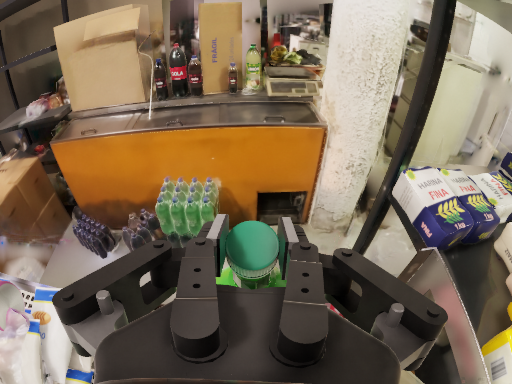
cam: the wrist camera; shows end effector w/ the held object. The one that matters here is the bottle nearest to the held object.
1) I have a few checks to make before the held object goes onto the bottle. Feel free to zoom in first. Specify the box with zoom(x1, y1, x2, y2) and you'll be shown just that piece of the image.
zoom(200, 200, 300, 300)
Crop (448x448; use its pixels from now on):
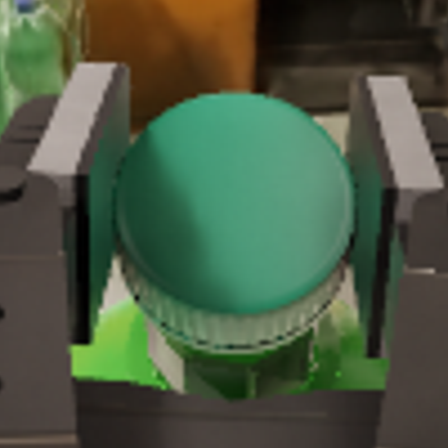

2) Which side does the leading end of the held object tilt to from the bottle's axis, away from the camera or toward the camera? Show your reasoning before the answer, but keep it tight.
Leading end at x=233, y=242
10 mm back along its center line: x=234, y=215
If it were straight, that would be at x=234, y=197
The difference has a component of 16.6 px toward the camera
At about 6.17 px/mm, that's 16.6 / 6.17 = 2.7 mm
Its rear end leans asin(2.7 / 10) = 16° that way, so its leading end points away from the camera
Answer: Away

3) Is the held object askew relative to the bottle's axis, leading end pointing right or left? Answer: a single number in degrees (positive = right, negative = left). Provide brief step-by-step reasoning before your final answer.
Leading end at x=233, y=242
10 mm back along its center line: x=234, y=215
If it were straight, that would be at x=234, y=197
The difference has a component of 0.8 px right
At about 7.84 px/mm, that's 0.8 / 7.84 = 0.1 mm
Its rear end leans asin(0.1 / 10) = 1° that way, so its leading end points left
Answer: -1

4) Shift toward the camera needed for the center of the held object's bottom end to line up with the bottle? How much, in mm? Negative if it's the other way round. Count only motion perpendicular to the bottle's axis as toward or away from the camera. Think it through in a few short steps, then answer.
Leading end at x=233, y=242, bottle at x=234, y=296
Gap along the axis ≈ 12.9 mm
Pushed straight on, it lands at x=232, y=294
Its miss has a component of 2.3 px away from the camera
Scale that way ≈ 5.77 px/mm
Offset = 2.3 / 5.77 = 0.4 mm
Answer: 0.4
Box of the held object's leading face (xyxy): [117, 138, 348, 354]
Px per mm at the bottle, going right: 7.0
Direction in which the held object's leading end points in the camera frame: [-0.03, 0.56, 0.83]
